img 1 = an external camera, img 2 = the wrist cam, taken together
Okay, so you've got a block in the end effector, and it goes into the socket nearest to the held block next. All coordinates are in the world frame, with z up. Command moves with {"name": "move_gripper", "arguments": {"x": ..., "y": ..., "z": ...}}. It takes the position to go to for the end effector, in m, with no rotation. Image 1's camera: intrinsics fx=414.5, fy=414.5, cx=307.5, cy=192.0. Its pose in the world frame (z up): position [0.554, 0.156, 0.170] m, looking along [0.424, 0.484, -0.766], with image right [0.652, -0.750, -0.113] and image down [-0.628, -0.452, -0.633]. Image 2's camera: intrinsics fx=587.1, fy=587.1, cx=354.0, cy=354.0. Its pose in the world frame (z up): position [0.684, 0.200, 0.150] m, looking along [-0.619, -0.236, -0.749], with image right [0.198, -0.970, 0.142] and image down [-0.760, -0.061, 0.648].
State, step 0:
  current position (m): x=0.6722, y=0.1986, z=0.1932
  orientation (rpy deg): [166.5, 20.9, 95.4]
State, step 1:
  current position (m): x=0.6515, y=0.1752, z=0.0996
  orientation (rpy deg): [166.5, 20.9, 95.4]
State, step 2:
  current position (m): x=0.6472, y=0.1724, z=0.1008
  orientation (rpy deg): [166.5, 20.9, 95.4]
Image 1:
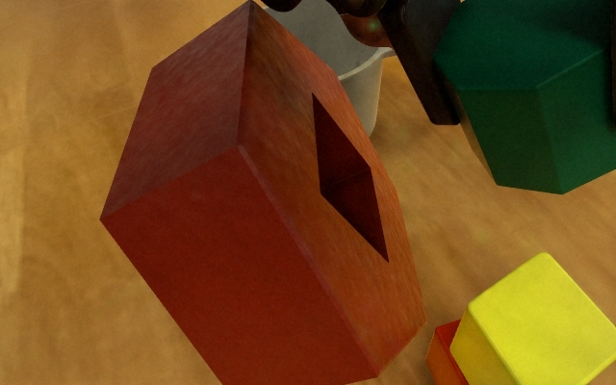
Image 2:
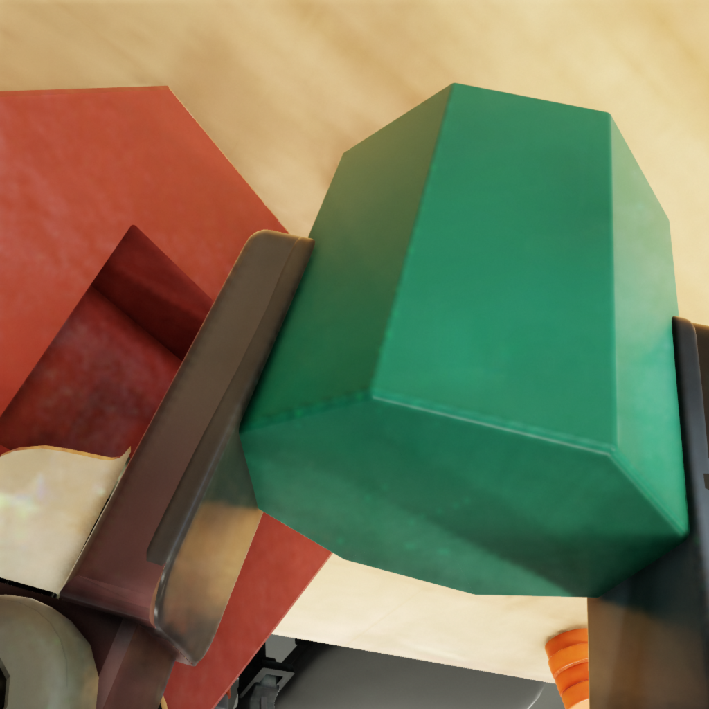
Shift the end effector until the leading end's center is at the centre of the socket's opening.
{"name": "move_gripper", "arguments": {"x": 0.6284, "y": 0.1946, "z": 0.0833}}
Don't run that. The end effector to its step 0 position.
{"name": "move_gripper", "arguments": {"x": 0.6722, "y": 0.1986, "z": 0.1932}}
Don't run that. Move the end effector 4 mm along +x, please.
{"name": "move_gripper", "arguments": {"x": 0.6512, "y": 0.1724, "z": 0.1008}}
